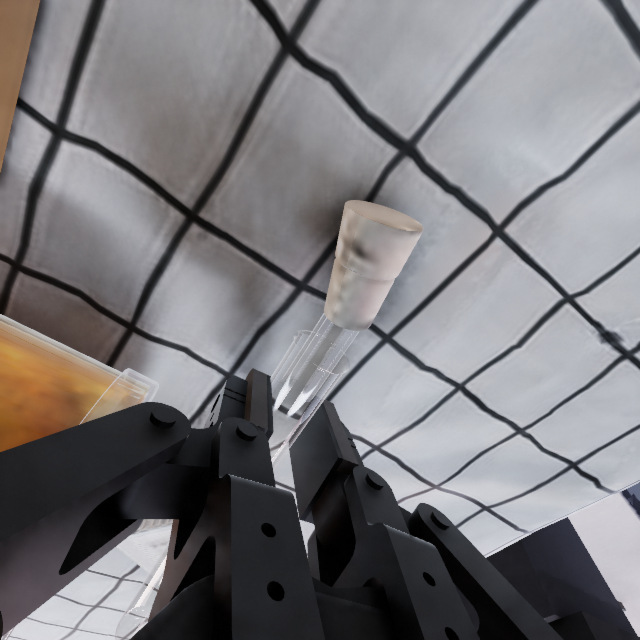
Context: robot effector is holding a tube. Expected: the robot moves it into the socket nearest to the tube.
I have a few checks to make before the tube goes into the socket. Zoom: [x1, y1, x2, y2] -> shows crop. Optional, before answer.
[260, 240, 420, 400]
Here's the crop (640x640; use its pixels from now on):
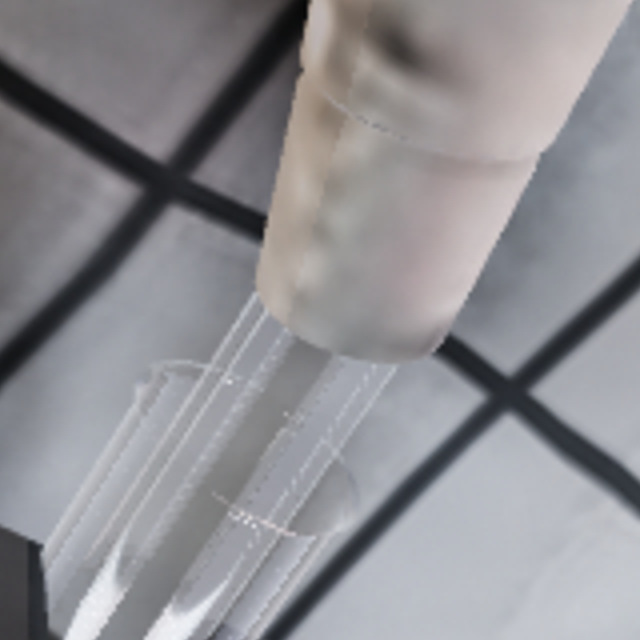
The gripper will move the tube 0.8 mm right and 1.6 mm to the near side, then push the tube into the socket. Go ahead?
Not yet. Swing the tube's tail end 13 degrees right and 9 degrees to the far side, pivoting on its leading end. Then make that move, and push it straight in.
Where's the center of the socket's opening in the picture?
[348, 308]
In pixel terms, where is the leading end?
[332, 320]
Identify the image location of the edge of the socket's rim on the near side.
[333, 350]
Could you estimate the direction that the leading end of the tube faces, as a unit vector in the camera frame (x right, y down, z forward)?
[0.50, -0.79, -0.36]
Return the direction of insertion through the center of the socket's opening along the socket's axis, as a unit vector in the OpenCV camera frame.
[0.26, -0.82, -0.50]
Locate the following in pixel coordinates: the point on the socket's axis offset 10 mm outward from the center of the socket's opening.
[309, 413]
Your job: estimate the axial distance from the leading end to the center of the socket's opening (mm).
2.3
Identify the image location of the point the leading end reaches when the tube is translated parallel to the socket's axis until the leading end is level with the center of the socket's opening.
[341, 295]
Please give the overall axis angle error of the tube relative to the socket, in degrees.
16
